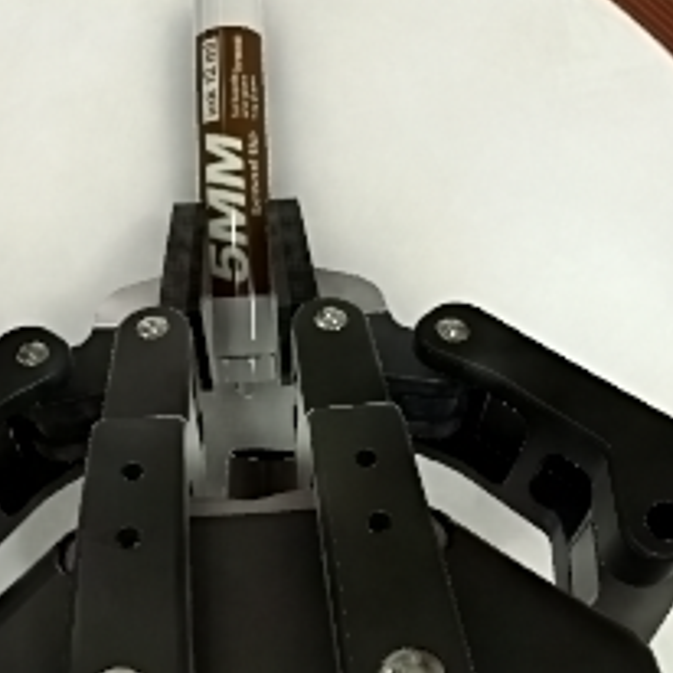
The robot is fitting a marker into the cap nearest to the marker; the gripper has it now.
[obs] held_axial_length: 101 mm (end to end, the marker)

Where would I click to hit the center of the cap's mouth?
x=264, y=454
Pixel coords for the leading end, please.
x=246, y=396
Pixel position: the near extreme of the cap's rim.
x=264, y=459
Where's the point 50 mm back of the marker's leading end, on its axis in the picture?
x=233, y=180
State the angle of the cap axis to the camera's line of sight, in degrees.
80°
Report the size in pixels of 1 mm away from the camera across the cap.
0.7
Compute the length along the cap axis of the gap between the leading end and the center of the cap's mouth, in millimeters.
12.7 mm
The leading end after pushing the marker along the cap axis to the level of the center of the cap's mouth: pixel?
x=244, y=451
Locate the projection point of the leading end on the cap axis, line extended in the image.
x=266, y=398
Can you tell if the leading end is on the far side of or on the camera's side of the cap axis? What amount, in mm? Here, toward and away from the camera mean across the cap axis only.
Unclear from this view: somewhere between 5.0 mm to the camera's side and 14.0 mm to the far side. I'd look again from closer, or from another side.
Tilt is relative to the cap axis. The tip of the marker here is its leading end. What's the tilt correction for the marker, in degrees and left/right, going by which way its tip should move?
6° left
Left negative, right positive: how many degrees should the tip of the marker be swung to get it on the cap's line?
-6°
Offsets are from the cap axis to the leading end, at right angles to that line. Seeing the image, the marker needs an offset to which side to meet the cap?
The right
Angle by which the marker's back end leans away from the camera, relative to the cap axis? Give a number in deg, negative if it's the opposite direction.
-3
